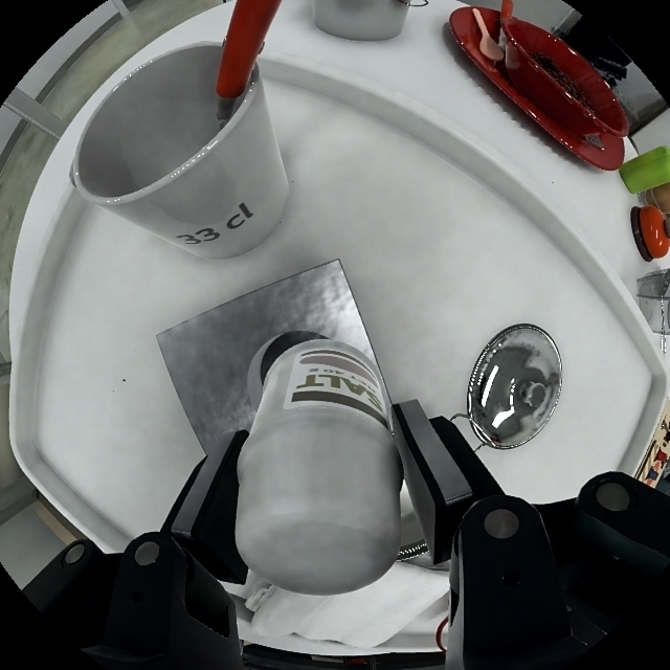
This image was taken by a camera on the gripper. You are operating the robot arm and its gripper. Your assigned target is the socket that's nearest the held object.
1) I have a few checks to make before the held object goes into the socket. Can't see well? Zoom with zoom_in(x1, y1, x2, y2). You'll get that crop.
zoom_in(130, 320, 470, 660)
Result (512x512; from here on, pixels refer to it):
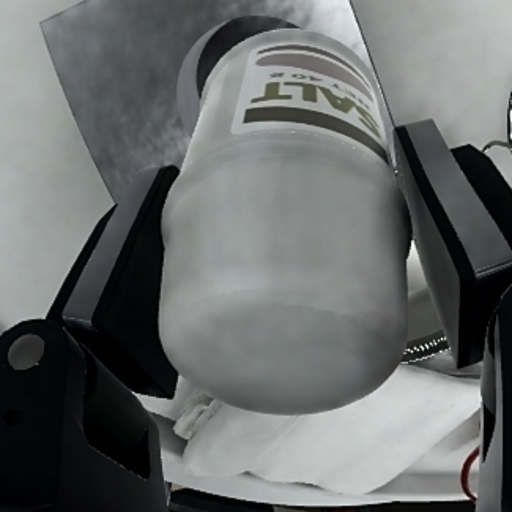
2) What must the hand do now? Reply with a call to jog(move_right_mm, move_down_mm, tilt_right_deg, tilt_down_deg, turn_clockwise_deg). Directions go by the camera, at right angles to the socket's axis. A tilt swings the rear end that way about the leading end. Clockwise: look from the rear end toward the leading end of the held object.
jog(-10.2, 0.3, 2, -8, 0)
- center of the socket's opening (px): [257, 99]
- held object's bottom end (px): [291, 117]
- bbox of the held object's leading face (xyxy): [201, 28, 382, 193]
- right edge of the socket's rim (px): [340, 98]
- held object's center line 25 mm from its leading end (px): [287, 170]
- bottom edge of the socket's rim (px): [259, 175]
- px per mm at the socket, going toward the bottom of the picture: 3.3
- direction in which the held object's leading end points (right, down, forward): [-0.01, -0.20, 0.98]
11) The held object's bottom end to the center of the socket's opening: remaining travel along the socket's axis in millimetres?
Unclear from nearly end-on: probably 19 to 32 mm. A side view would settle it.
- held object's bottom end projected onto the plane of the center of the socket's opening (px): [291, 98]
